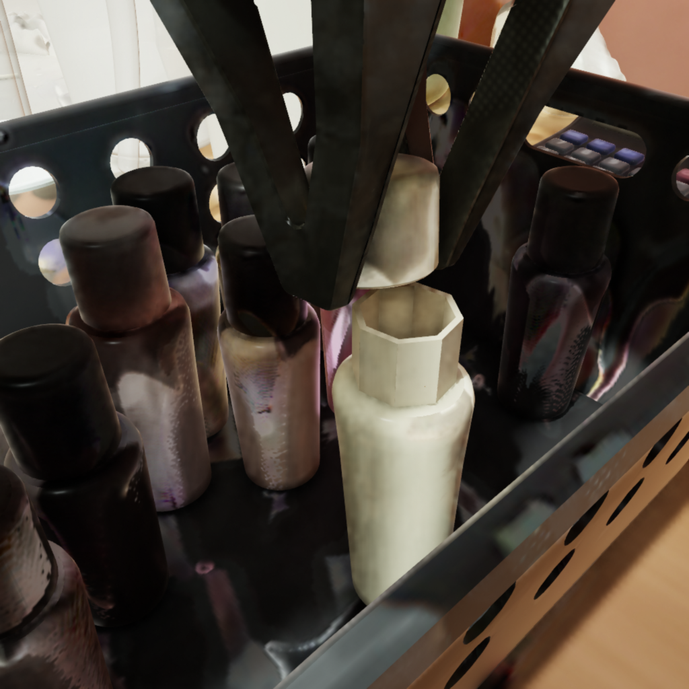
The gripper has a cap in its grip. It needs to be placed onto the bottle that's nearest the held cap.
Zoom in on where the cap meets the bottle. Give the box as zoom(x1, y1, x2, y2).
zoom(200, 130, 540, 470)
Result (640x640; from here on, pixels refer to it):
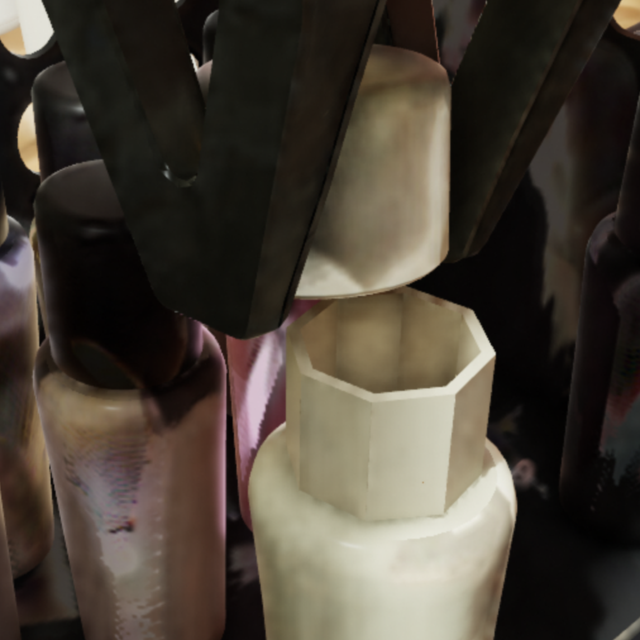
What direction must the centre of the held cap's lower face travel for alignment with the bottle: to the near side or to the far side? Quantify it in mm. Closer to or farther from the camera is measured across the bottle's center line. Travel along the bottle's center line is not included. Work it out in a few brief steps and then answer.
Leading end at [319, 257], bottle at [389, 340]
Gap along the axis ≈ 7.9 mm
Pushed straight on, it lands at [318, 319]
Its miss has a component of 18.5 px to the far side
Scale that way ≈ 5.12 px/mm
Offset = 18.5 / 5.12 = 3.6 mm
So: near side, 3.6 mm
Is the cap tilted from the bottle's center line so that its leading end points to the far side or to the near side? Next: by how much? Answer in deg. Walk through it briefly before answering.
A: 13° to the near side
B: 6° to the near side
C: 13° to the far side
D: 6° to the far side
Leading end at [319, 257]
10 mm back along its center line: [319, 164]
If it were straight, that would be at [321, 172]
The difference has a component of 9.7 px to the far side
At about 4.51 px/mm, that's 9.7 / 4.51 = 2.2 mm
Its rear end leans asin(2.2 / 10) = 13° that way, so its leading end points to the near side
So: A
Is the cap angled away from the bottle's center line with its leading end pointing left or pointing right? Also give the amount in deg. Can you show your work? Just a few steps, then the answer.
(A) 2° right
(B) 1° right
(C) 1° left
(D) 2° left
Leading end at [319, 257]
10 mm back along its center line: [319, 164]
If it were straight, that would be at [321, 172]
The difference has a component of 3.3 px left
At about 9.76 px/mm, that's 3.3 / 9.76 = 0.3 mm
Its rear end leans asin(0.3 / 10) = 2° that way, so its leading end points right
So: A
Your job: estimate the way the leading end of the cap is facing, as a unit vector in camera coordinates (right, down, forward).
[0.02, 0.91, 0.41]
